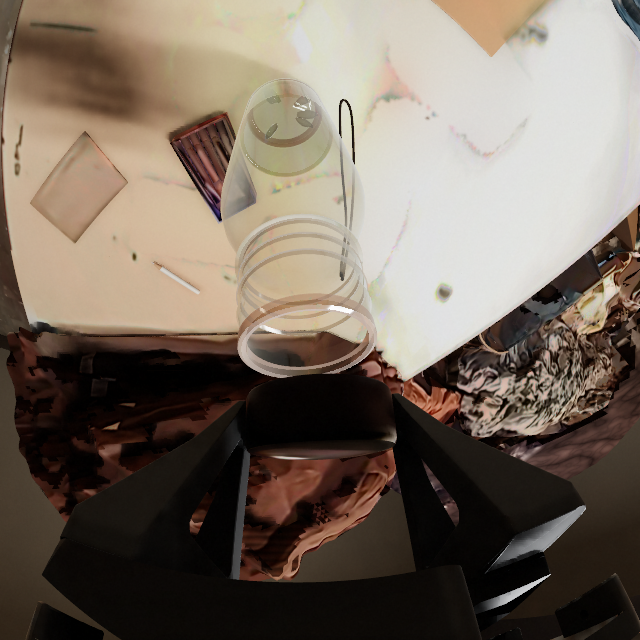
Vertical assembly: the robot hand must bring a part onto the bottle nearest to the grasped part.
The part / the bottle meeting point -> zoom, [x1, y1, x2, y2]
[180, 230, 410, 460]
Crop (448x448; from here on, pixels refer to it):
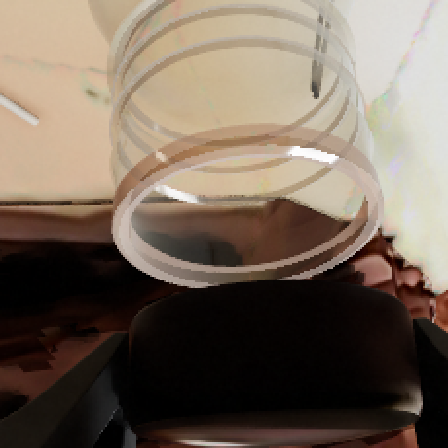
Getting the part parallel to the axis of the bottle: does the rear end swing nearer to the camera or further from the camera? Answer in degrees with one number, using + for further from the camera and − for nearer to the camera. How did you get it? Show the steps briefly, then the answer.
If it were straight, the part would be seen about 69° from end-on
It's seen about 73° from end-on
Its rear end leans 73 - 69 = 4° further from the camera, so its leading end points nearer to the camera
Answer: -4
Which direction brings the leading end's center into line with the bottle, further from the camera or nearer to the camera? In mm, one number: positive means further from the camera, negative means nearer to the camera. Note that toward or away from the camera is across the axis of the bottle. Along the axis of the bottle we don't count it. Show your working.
Leading end at (270,329), bottle at (250,234)
Gap along the axis ≈ 9.5 mm
Pushed straight on, it lands at (265,285)
Its miss has a component of 52.9 px further from the camera
Scale that way ≈ 2.5 px/mm
Offset = 52.9 / 2.5 = 21.2 mm
Answer: -21.2
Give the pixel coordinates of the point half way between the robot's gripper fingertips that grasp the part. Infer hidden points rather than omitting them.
(271,352)
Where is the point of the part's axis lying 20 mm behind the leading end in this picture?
(275,432)
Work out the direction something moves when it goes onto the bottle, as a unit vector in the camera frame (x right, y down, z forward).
[-0.12, -0.81, 0.58]
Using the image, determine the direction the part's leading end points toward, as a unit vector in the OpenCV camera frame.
[-0.05, -0.85, 0.52]
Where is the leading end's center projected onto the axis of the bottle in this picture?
(255,284)
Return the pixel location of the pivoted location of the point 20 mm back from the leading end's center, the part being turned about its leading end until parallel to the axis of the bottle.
(283,430)
